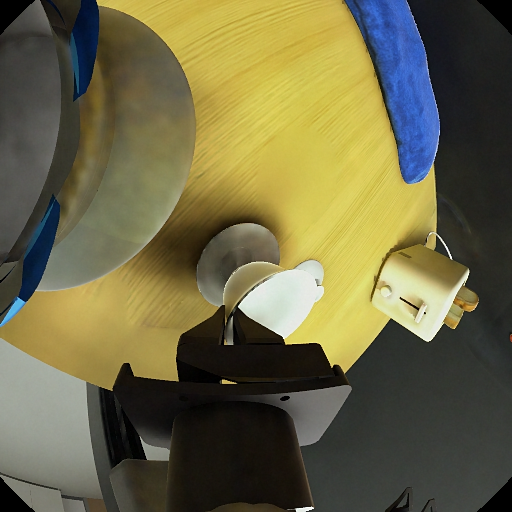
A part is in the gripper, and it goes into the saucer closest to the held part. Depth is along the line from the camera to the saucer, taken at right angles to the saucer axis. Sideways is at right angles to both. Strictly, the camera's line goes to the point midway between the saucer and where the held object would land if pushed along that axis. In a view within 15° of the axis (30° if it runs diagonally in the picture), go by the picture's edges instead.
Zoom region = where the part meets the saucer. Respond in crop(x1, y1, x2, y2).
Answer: crop(140, 190, 320, 370)
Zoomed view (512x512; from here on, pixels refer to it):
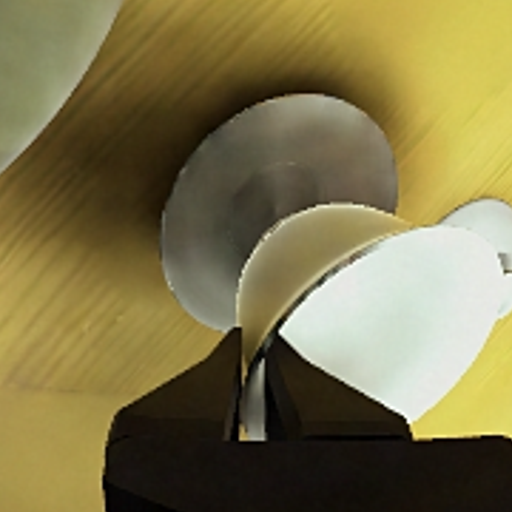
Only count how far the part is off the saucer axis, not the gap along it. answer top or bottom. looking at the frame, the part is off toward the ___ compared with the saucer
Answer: bottom
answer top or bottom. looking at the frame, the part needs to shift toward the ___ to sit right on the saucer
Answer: top
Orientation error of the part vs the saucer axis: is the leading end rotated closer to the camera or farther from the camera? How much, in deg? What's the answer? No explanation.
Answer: Closer, 5°
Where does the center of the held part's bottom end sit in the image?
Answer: (297, 256)
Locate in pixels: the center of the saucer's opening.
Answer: (290, 224)
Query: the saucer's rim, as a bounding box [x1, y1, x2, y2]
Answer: [171, 105, 392, 328]
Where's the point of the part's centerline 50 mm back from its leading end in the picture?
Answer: (380, 354)
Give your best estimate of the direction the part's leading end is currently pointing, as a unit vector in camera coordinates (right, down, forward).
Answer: [-0.50, -0.48, 0.72]
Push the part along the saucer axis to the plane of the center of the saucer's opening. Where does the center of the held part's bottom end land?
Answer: (283, 241)
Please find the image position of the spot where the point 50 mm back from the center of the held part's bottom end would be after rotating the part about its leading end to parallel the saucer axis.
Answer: (382, 340)
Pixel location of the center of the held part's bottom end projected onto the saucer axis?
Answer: (305, 238)
